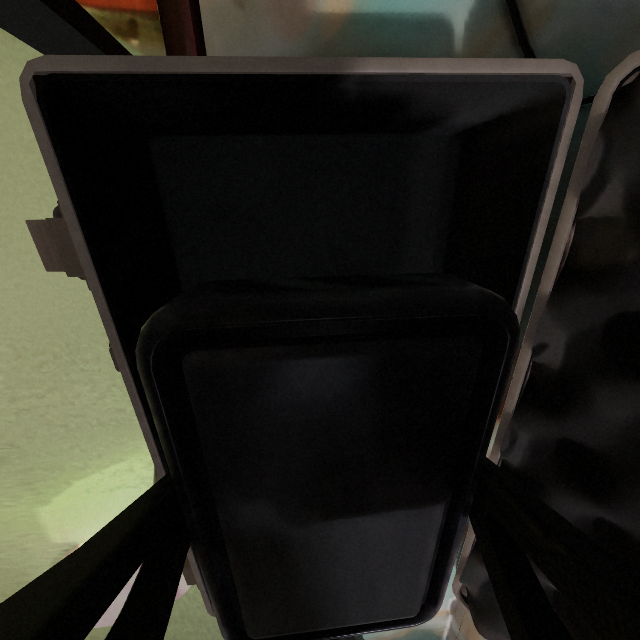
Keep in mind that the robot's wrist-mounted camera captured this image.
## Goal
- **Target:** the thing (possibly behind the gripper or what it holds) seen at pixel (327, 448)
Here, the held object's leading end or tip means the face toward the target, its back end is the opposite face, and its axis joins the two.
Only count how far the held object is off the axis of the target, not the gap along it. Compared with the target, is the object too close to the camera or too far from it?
Too close

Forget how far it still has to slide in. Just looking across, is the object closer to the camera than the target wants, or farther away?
closer
